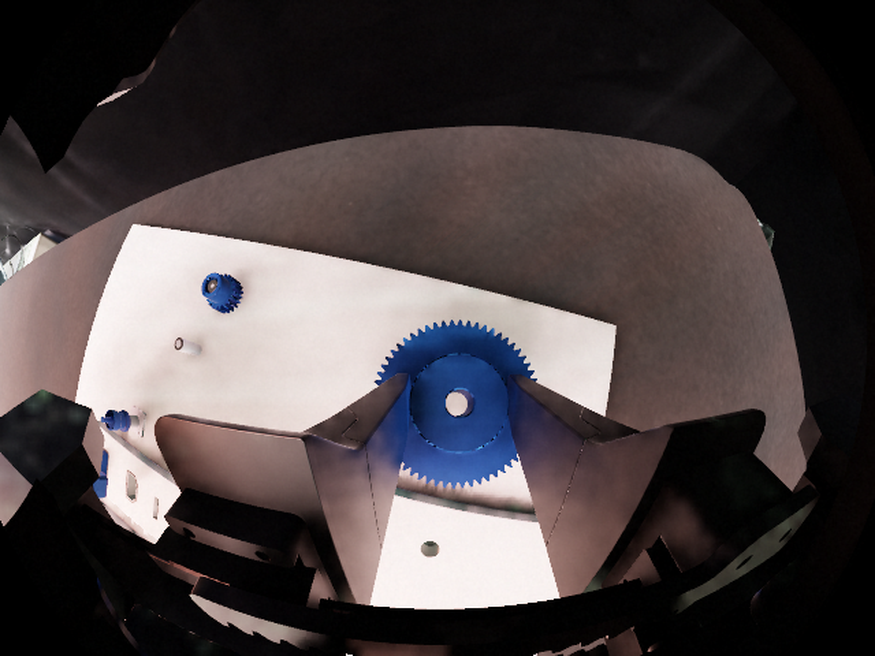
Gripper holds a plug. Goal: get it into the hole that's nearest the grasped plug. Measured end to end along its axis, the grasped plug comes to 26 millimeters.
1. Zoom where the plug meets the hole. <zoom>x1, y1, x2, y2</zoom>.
<zoom>70, 420, 210, 560</zoom>
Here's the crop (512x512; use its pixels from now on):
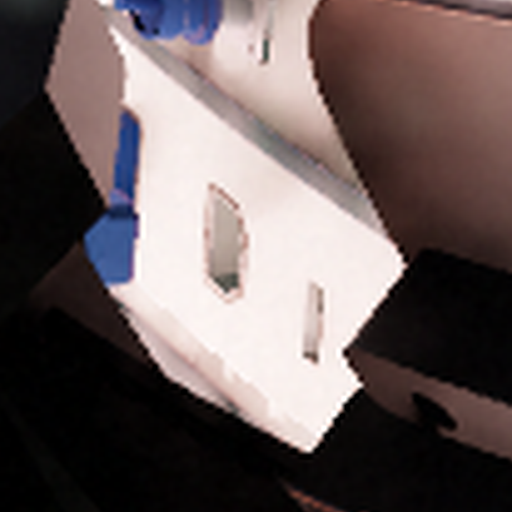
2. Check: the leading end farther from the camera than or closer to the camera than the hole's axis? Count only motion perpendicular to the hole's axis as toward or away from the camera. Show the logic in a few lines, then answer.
Leading end at [125, 240], hole at [224, 248]
Gap along the axis ≈ 21.2 mm
Pushed straight in, it lands at [206, 230]
Its miss has a component of 13.5 px farther from the camera
Scale that way ≈ 2.68 px/mm
Offset = 13.5 / 2.68 = 5.0 mm
Answer: Farther
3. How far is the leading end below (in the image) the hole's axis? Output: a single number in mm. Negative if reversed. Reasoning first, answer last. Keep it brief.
Leading end at [125, 240], hole at [224, 248]
Gap along the axis ≈ 21.2 mm
Pushed straight in, it lands at [206, 230]
Its miss has a component of 20.9 px up in the image
Scale that way ≈ 5.38 px/mm
Offset = 20.9 / 5.38 = 3.9 mm
Answer: -3.9
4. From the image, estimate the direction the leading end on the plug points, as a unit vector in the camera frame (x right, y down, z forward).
[-0.06, 0.33, 0.94]
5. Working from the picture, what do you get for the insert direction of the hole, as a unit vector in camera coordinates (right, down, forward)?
[-0.01, 0.25, 0.97]
